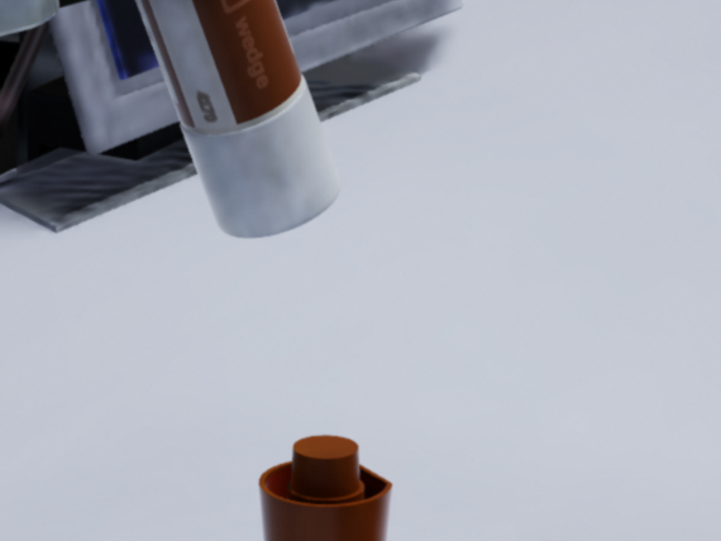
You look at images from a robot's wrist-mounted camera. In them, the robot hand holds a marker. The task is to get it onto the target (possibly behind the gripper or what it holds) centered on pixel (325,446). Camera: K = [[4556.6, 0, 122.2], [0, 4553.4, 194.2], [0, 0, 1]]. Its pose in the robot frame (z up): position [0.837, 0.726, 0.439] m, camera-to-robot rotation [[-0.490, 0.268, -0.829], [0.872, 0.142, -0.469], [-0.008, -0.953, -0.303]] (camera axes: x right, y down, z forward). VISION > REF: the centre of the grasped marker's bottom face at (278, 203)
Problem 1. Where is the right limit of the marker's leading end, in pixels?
(342, 185)
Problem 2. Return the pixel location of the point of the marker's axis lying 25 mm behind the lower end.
(222, 45)
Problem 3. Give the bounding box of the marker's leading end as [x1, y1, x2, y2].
[216, 167, 342, 239]
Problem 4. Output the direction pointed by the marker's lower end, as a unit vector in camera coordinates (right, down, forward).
[0.32, 0.84, 0.44]
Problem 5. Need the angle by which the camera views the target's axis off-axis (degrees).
69 degrees
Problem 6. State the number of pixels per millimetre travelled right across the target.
7.2
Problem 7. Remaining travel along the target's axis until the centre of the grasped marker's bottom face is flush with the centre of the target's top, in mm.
38 mm
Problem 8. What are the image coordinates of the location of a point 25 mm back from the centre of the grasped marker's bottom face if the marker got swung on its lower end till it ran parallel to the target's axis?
(279, 25)
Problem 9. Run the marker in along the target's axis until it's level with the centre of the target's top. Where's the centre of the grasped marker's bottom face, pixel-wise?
(278, 462)
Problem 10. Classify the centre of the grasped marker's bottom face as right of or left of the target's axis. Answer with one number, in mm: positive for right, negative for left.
-7
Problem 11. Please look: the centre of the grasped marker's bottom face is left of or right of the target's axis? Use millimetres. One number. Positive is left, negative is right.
+7
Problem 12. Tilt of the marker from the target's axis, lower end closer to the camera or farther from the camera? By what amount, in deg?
Farther, 11 degrees
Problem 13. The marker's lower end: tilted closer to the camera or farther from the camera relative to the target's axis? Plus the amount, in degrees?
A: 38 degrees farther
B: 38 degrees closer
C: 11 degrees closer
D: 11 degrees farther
D
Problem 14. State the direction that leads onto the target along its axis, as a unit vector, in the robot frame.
[0.00, 0.00, -1.00]
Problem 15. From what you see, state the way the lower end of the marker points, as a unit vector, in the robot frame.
[-0.30, 0.19, -0.94]
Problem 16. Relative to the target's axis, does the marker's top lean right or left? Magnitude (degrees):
Left, 18 degrees
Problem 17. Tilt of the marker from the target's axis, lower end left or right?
Right
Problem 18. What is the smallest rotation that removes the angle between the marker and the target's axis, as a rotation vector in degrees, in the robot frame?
[-11, -18, 0]
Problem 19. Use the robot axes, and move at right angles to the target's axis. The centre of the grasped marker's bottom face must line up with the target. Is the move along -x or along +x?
-x
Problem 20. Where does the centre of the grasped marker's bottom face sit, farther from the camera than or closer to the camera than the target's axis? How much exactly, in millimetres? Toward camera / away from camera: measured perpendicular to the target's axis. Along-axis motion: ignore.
Closer, 6 mm
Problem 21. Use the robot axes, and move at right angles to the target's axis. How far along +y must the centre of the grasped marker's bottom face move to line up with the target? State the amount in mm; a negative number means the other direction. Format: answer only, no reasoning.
+3
